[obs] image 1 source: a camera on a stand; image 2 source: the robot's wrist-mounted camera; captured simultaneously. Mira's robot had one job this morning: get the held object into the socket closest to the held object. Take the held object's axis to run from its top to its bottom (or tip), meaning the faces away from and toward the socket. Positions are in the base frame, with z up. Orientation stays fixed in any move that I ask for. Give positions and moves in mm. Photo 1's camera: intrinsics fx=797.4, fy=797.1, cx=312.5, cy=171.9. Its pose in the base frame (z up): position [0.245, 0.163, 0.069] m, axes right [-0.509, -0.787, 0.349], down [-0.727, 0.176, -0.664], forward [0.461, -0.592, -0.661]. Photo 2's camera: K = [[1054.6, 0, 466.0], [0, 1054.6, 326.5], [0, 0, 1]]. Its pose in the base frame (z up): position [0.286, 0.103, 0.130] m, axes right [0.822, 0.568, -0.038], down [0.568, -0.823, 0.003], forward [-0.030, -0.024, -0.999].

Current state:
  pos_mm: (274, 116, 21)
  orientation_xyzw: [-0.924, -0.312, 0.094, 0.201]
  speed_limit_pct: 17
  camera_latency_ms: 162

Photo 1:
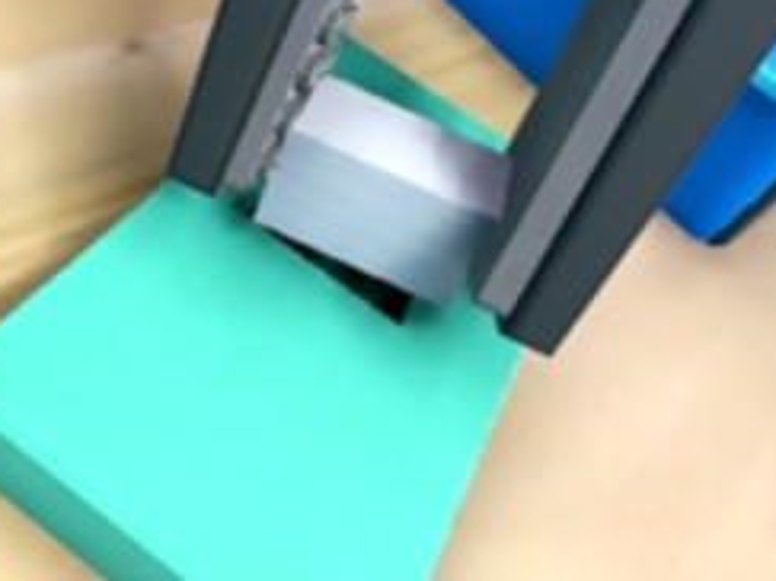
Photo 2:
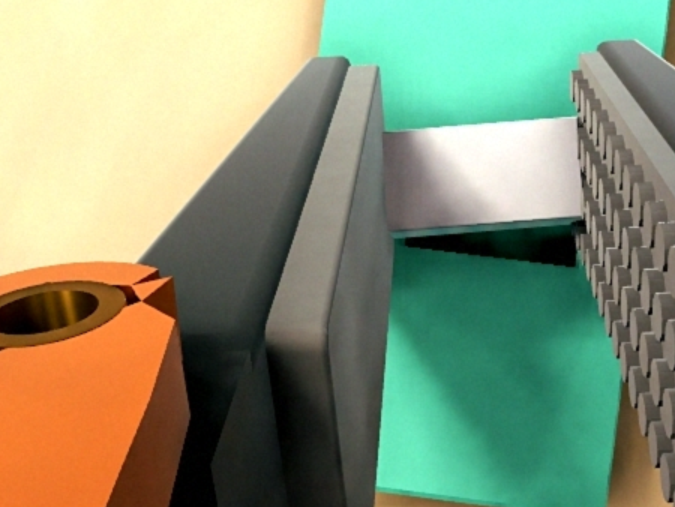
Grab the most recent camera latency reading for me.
162 ms
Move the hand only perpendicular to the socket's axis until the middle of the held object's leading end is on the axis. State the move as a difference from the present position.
(3, -1, 0)
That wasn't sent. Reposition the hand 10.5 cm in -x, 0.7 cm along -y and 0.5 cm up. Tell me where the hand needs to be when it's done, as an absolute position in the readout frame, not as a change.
(169, 109, 26)
